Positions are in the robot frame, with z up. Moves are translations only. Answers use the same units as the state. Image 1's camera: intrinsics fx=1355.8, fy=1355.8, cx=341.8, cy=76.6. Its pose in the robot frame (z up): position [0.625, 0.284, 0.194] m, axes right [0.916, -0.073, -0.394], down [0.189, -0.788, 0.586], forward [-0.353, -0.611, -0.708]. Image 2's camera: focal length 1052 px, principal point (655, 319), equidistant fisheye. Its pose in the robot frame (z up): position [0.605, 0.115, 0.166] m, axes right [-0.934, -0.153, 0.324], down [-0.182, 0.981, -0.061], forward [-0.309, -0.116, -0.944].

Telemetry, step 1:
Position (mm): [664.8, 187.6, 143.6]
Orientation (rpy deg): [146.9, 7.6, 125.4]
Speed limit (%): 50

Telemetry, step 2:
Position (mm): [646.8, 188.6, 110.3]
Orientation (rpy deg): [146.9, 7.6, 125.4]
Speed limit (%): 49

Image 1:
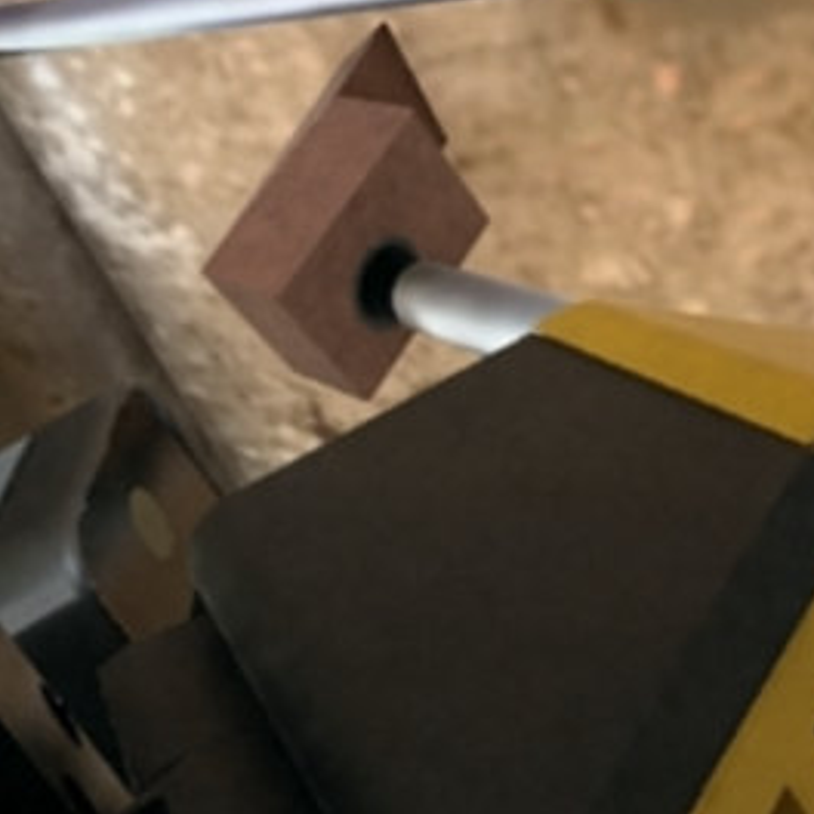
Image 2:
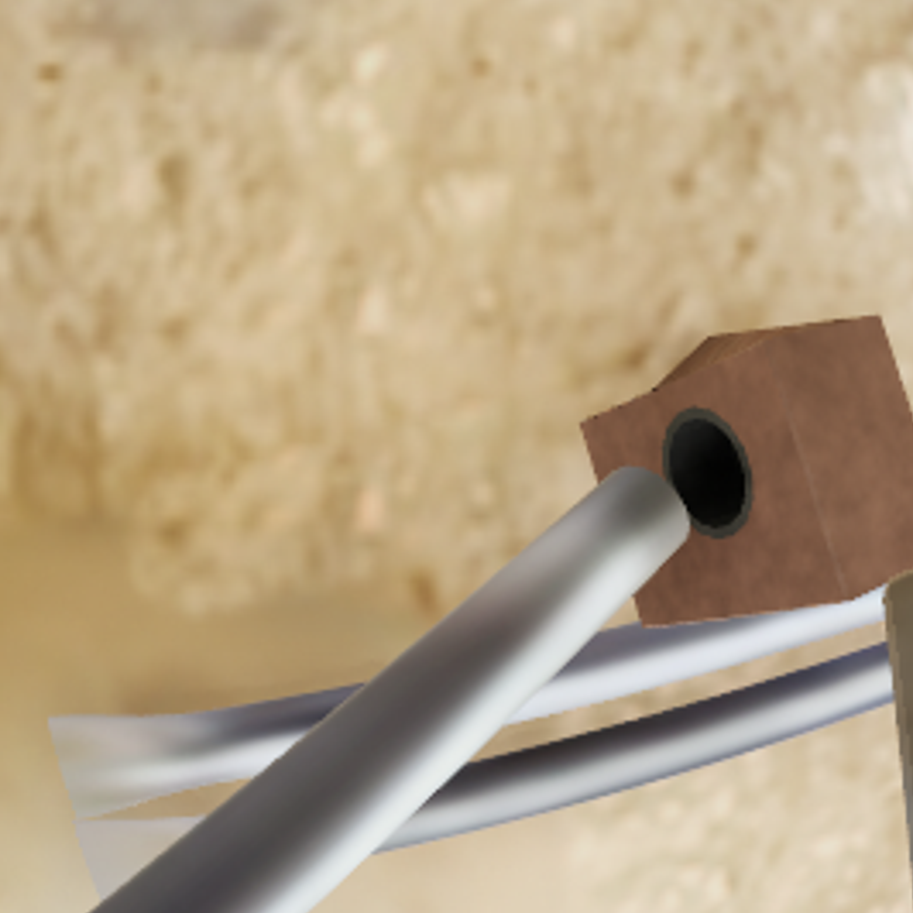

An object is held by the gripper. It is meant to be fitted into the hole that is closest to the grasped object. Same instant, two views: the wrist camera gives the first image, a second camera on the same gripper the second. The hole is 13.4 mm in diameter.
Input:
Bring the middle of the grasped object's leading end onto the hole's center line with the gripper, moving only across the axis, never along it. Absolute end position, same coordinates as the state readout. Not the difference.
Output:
[647.8, 187.3, 109.0]

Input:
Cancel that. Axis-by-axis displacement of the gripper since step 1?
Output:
[-18.0, 1.0, -33.3]

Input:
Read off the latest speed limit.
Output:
49%
